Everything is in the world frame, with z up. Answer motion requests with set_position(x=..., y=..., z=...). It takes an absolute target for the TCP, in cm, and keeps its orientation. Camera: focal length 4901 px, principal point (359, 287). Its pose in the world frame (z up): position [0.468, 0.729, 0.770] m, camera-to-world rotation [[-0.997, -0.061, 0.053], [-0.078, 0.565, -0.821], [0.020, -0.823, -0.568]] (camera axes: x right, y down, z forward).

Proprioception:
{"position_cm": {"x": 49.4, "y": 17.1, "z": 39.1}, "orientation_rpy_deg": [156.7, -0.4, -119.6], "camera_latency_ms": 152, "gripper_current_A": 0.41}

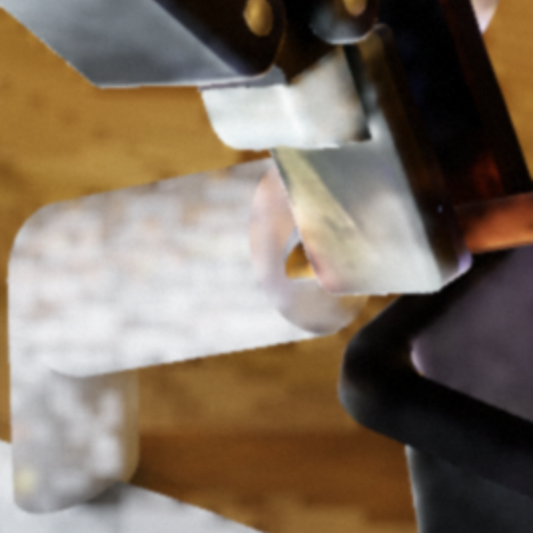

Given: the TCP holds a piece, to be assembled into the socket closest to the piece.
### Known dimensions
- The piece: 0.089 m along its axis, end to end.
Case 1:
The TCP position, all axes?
{"x": 49.4, "y": 17.1, "z": 39.1}
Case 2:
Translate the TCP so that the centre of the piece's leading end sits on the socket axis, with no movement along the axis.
set_position(x=49.2, y=16.7, z=39.1)
